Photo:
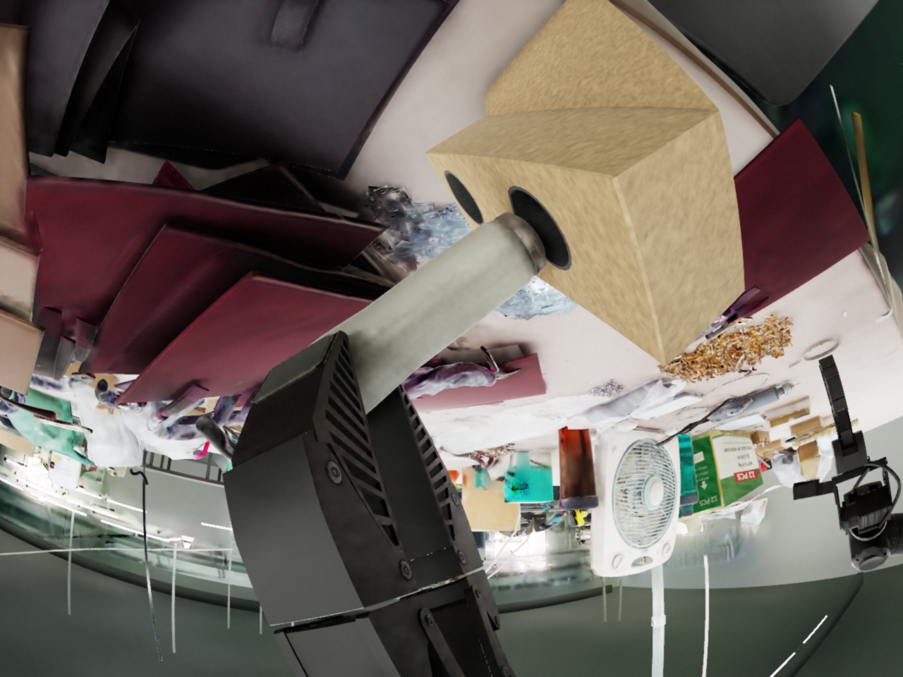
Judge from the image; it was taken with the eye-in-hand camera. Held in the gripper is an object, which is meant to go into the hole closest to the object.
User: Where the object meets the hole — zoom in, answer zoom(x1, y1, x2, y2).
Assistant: zoom(330, 100, 620, 390)
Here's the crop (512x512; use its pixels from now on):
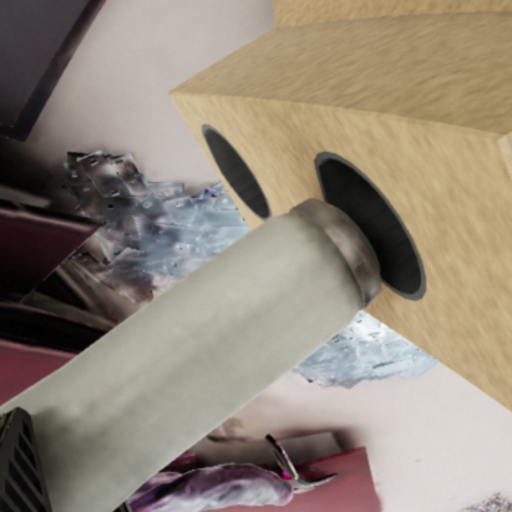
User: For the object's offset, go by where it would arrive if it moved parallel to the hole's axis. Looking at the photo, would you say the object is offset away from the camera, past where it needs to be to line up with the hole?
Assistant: Yes
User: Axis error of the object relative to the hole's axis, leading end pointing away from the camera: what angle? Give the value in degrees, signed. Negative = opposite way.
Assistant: 0
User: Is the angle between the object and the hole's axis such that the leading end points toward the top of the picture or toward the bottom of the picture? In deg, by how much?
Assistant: 1° up
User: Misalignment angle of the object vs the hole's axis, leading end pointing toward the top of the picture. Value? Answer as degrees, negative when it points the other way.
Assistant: 1
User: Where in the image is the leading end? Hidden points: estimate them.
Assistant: (352, 240)
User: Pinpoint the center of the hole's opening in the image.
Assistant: (367, 227)
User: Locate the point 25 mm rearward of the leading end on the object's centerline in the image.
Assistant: (249, 315)
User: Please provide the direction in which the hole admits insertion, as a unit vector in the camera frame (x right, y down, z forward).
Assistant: [0.81, -0.58, -0.01]
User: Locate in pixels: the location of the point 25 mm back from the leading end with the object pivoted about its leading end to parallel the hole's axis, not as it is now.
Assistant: (247, 314)
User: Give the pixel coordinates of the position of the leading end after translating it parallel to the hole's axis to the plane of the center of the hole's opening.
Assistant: (356, 237)
